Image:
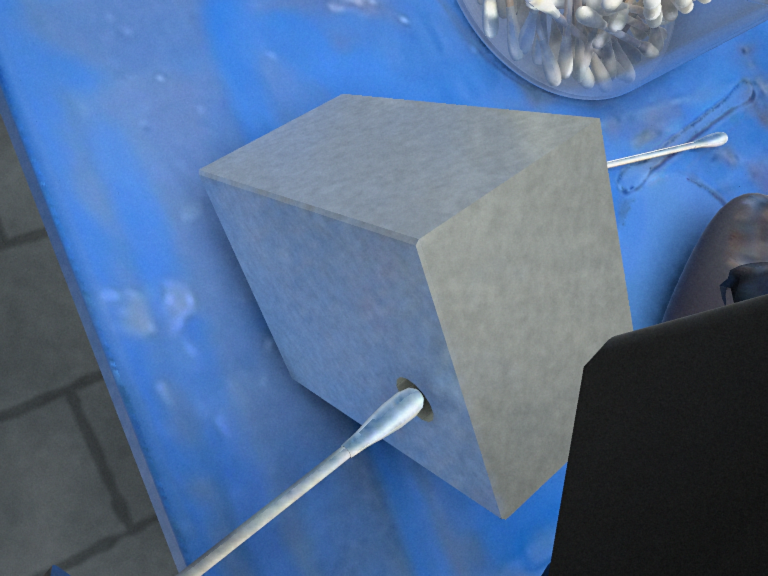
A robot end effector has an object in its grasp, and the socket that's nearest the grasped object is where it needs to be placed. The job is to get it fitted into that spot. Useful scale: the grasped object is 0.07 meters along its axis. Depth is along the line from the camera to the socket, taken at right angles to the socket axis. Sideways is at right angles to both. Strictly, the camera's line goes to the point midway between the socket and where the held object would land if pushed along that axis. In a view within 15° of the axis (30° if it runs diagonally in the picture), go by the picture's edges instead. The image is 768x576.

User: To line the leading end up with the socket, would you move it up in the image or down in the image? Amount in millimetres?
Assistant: down, 0.2 mm
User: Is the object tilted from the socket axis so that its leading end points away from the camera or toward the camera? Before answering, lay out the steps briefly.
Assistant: Leading end at (419, 394)
30 mm back along its center line: (262, 518)
If it were straight, that would be at (260, 519)
The difference has a component of 1.7 px toward the camera
At about 1.02 px/mm, that's 1.7 / 1.02 = 1.7 mm
Its tail end leans asin(1.7 / 30) = 3° that way, so its leading end points away from the camera
So: away
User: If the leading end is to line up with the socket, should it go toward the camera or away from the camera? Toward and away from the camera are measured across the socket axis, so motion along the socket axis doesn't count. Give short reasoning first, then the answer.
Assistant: Leading end at (419, 394), socket at (414, 399)
Gap along the axis ≈ 2.3 mm
Pushed straight in, it lands at (430, 385)
Its miss has a component of 21.2 px toward the camera
Scale that way ≈ 2.38 px/mm
Offset = 21.2 / 2.38 = 8.9 mm
So: away
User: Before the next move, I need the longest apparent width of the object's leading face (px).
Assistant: 25 px
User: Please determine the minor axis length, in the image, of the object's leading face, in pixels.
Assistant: 11 px
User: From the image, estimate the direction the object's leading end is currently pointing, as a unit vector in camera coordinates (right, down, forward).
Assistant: [0.73, -0.49, 0.47]
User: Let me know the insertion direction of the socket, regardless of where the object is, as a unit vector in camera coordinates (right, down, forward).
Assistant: [0.75, -0.51, 0.42]
